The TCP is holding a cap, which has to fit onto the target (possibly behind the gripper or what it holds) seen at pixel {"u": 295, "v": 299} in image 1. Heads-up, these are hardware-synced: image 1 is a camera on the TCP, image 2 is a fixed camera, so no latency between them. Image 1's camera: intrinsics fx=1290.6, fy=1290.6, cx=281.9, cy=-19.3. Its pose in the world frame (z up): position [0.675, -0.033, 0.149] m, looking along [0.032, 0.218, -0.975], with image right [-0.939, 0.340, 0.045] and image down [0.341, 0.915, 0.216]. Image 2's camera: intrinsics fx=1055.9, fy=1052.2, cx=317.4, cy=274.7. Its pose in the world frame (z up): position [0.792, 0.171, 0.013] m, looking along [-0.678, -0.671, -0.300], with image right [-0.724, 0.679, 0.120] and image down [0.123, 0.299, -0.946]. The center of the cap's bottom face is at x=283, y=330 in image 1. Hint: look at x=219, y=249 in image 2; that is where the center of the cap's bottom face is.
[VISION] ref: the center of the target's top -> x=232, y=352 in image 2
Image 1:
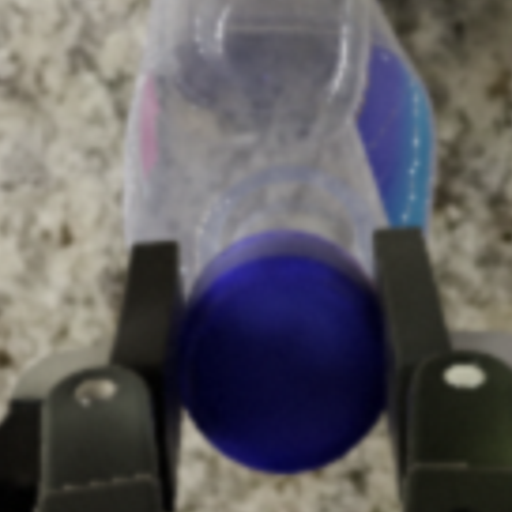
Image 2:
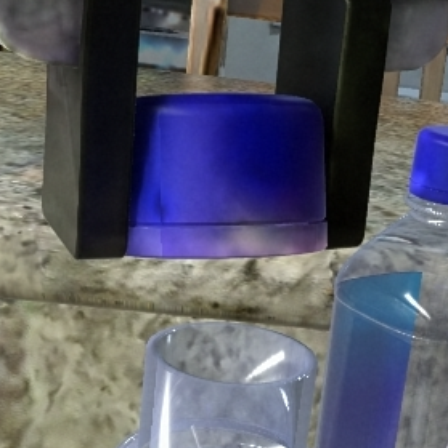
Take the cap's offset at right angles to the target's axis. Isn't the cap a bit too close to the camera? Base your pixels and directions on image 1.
Yes

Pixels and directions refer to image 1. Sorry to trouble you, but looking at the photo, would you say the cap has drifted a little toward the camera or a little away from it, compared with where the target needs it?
toward

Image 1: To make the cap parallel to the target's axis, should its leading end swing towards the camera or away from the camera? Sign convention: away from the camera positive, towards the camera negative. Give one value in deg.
-14

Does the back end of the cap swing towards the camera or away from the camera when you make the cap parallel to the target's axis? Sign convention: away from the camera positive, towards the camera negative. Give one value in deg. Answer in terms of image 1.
14

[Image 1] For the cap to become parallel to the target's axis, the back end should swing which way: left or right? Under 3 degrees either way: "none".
none

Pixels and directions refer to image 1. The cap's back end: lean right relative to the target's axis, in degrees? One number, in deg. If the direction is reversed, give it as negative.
-1

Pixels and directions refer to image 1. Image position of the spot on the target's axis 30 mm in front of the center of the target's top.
x=307, y=396

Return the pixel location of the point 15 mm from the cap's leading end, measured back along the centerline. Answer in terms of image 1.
x=284, y=356

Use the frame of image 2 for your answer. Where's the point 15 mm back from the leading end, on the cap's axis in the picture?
x=217, y=145

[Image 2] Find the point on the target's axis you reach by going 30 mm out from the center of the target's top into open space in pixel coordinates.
x=253, y=152

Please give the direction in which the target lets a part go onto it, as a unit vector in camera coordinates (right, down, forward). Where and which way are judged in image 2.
[-0.12, 0.95, 0.30]

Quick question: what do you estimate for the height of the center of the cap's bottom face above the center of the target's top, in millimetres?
15

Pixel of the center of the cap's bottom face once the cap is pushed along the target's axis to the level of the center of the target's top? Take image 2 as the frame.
x=210, y=346

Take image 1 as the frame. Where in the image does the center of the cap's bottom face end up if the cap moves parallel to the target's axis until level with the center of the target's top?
x=279, y=286

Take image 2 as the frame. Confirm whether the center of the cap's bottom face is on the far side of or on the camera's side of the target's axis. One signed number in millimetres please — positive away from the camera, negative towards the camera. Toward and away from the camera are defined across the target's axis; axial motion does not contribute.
1
